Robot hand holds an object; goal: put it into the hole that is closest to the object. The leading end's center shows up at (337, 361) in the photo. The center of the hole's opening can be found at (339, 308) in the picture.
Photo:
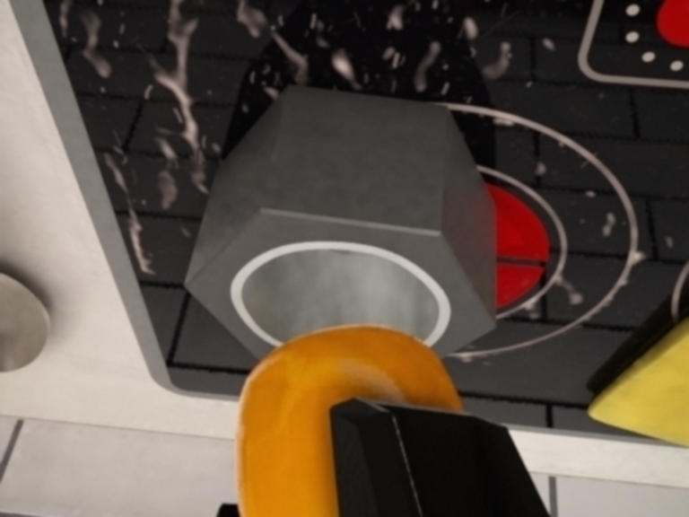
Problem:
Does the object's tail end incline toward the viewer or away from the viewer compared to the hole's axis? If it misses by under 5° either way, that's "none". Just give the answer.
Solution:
none
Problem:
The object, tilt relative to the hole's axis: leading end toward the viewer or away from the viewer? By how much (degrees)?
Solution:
3° toward
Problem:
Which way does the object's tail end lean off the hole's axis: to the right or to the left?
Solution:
Right
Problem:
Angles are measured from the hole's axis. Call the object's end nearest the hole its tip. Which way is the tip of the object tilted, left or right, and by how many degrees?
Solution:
Left, 16 degrees
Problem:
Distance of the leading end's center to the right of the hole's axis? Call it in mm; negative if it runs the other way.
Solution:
+1.0
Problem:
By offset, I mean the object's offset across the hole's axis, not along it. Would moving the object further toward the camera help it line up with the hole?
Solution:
No
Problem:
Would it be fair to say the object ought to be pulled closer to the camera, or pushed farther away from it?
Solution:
pushed
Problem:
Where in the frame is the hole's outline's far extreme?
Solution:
(333, 358)
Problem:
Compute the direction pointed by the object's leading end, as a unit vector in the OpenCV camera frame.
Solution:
[-0.16, -0.83, 0.54]
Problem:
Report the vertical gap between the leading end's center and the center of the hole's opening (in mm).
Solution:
18.3
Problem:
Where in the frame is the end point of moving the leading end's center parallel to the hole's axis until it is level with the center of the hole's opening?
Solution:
(348, 276)
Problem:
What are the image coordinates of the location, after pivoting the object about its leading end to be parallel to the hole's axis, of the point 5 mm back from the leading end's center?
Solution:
(334, 386)
